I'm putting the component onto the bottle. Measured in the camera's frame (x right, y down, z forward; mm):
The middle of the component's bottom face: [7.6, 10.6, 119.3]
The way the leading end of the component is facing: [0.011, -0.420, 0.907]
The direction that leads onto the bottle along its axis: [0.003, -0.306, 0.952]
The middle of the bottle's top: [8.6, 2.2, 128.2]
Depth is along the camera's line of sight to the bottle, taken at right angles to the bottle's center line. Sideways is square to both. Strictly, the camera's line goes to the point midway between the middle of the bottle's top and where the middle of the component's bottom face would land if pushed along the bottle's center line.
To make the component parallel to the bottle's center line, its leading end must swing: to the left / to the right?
left
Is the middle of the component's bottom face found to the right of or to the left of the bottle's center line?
left
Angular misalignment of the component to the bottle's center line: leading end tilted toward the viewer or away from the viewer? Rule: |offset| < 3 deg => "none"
toward
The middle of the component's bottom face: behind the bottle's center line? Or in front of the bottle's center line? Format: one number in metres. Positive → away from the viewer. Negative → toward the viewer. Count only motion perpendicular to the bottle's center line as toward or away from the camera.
0.0051
